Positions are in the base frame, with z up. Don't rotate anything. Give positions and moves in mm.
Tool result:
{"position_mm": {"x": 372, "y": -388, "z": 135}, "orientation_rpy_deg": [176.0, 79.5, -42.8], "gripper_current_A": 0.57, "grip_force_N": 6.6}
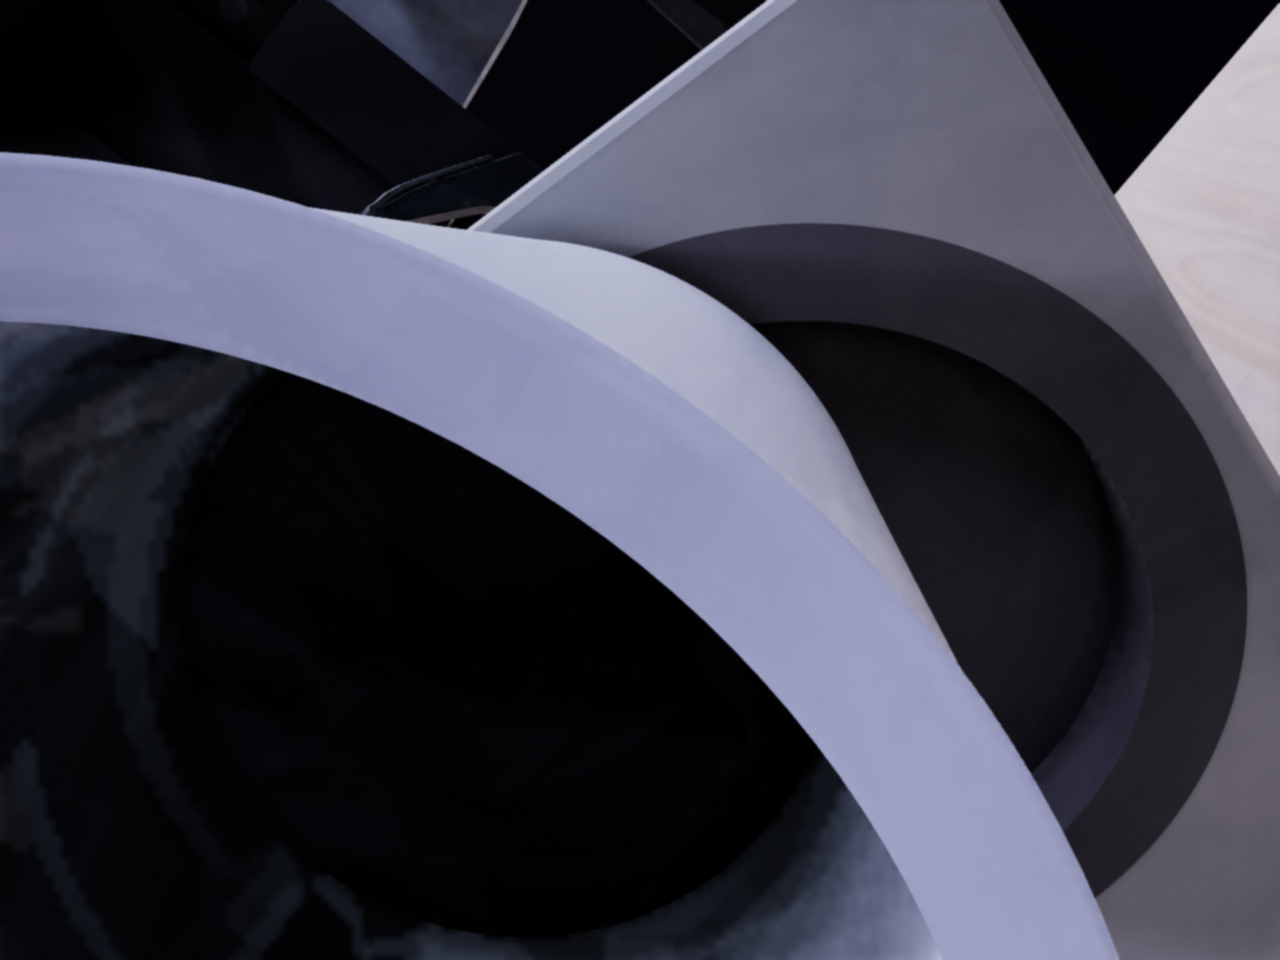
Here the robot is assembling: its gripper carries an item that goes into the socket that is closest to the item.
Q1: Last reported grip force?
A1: 6.6 N
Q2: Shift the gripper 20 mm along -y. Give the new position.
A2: {"x": 372, "y": -408, "z": 135}
